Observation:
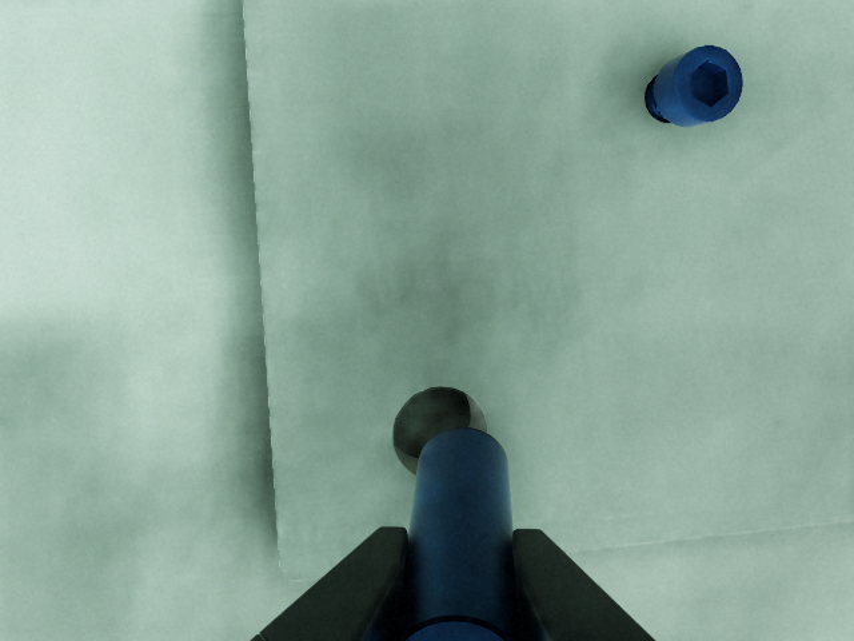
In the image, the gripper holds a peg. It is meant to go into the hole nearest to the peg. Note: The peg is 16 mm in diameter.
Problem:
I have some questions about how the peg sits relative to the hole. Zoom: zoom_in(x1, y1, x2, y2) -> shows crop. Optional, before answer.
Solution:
zoom_in(330, 191, 780, 641)
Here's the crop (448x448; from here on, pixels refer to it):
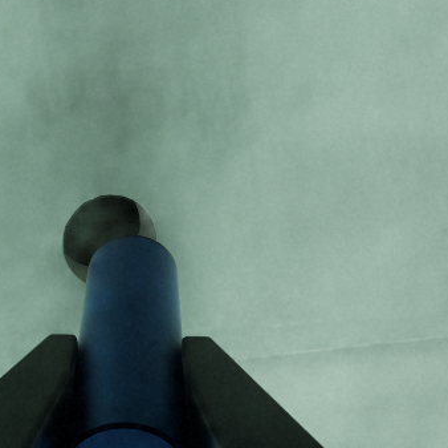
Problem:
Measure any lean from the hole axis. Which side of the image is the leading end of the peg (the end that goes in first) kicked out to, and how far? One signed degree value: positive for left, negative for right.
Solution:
-12°
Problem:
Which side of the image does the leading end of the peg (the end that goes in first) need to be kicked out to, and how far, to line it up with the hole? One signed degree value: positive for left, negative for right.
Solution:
12°
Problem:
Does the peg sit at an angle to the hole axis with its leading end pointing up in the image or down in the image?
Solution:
Up
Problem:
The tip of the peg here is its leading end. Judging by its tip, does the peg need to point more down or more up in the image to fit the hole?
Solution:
down
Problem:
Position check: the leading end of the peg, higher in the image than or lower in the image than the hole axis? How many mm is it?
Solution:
Lower, 5 mm
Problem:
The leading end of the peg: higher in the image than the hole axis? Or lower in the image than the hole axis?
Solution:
Lower
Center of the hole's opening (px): (109, 241)
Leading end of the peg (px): (132, 274)
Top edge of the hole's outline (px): (109, 194)
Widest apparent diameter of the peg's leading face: 90 px
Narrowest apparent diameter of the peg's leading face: 79 px
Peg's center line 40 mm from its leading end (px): (127, 426)
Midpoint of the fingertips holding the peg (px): (119, 367)
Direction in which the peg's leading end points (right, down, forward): [0.06, -0.33, 0.94]
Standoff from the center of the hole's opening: 5 mm
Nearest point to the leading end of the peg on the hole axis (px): (114, 248)
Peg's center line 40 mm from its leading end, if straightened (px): (196, 363)
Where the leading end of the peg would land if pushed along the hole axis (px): (127, 266)
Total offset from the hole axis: 6 mm
